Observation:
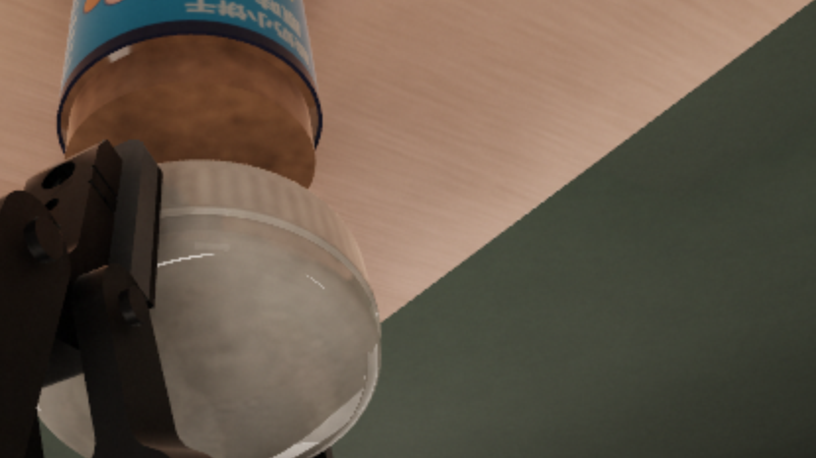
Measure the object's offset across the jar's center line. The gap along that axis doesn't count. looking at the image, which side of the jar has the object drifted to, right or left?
right
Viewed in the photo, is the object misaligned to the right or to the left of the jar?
Right
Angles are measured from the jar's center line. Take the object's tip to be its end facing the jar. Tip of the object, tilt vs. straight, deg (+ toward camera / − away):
-16°
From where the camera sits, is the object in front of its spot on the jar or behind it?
in front
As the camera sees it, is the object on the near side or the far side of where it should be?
the near side
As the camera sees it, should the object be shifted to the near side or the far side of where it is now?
the far side
